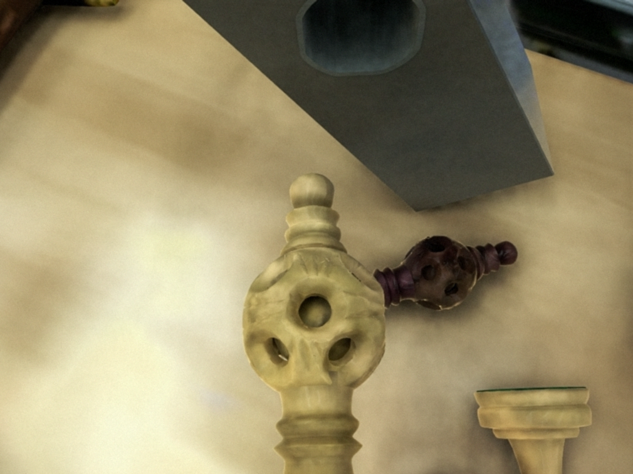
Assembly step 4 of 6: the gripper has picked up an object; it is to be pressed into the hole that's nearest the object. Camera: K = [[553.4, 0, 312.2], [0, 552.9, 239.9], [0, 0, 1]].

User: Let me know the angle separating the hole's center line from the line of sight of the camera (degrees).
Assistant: 47
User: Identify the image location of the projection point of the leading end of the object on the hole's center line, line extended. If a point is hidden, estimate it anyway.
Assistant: (370, 181)
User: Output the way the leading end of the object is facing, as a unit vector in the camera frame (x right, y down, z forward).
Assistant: [-0.03, -0.92, 0.39]
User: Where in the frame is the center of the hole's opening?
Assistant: (360, 33)
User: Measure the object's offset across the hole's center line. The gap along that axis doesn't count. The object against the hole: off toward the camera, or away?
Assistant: toward the camera
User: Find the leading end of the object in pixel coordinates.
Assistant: (311, 176)
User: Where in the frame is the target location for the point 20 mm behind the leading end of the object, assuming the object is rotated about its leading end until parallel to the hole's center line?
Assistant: (313, 289)
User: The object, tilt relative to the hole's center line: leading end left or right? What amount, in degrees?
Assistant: 1 degree left
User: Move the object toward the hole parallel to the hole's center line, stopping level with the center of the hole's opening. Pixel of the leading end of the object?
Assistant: (308, 26)
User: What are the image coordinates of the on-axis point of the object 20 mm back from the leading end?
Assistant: (315, 289)
